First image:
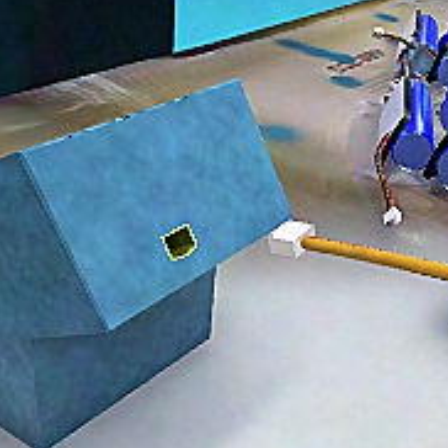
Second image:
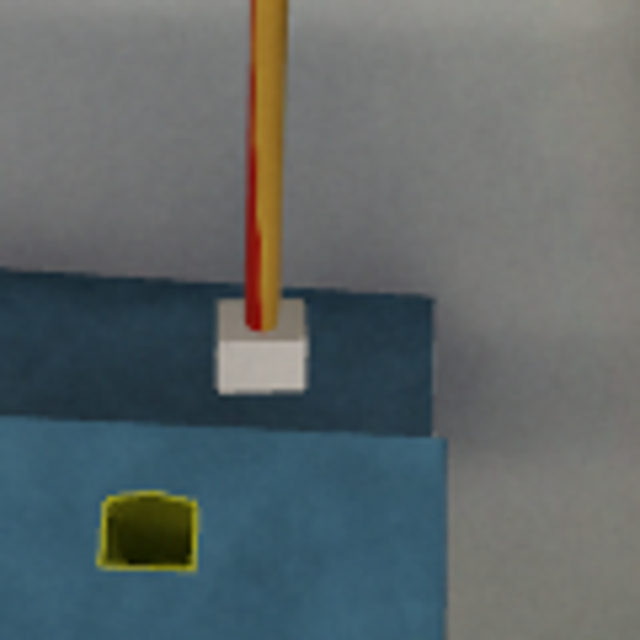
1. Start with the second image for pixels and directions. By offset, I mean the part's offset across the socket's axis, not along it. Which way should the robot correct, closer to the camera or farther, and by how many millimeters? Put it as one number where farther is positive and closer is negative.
+0.8 mm
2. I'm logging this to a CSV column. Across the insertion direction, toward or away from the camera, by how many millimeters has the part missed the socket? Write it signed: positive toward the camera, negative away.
0.8
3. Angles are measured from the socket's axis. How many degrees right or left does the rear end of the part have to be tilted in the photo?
1.7° left.
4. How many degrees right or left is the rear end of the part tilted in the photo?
1.7° right.
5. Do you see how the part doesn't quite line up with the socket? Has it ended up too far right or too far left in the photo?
It's ended up too far right.
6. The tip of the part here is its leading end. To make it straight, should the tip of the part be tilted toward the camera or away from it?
The tip should be tilted 12.4° away from the camera.
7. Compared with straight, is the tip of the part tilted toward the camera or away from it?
The tip is tilted 12.4° toward the camera.
